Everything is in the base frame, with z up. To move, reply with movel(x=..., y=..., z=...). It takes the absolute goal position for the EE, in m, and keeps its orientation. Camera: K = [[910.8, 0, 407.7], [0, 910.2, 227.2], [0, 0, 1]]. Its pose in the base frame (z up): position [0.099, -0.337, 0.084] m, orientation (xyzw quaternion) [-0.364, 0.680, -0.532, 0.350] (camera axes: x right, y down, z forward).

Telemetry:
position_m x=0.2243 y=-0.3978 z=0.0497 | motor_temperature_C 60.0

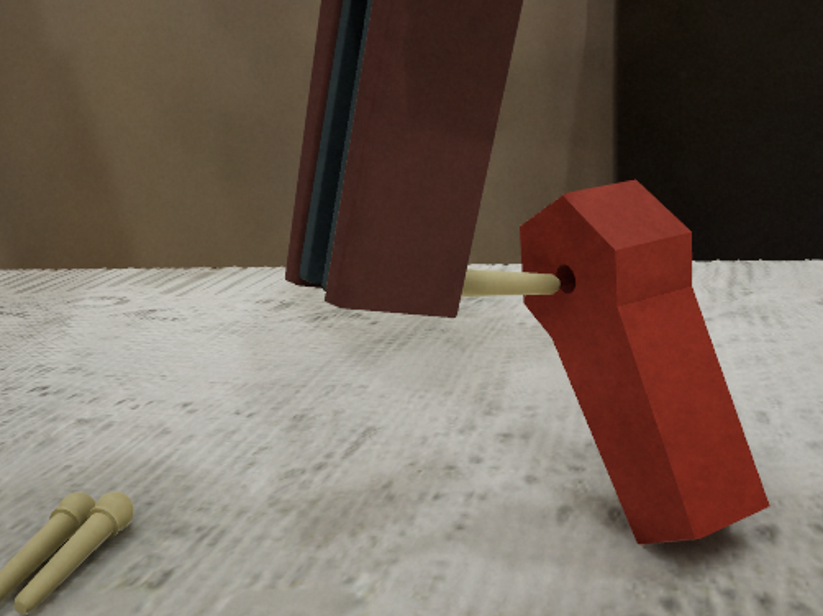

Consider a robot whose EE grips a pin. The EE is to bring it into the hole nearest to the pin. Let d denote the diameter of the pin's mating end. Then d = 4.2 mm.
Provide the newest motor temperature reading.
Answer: 60.0 C

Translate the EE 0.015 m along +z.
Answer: movel(x=0.2243, y=-0.3978, z=0.0647)
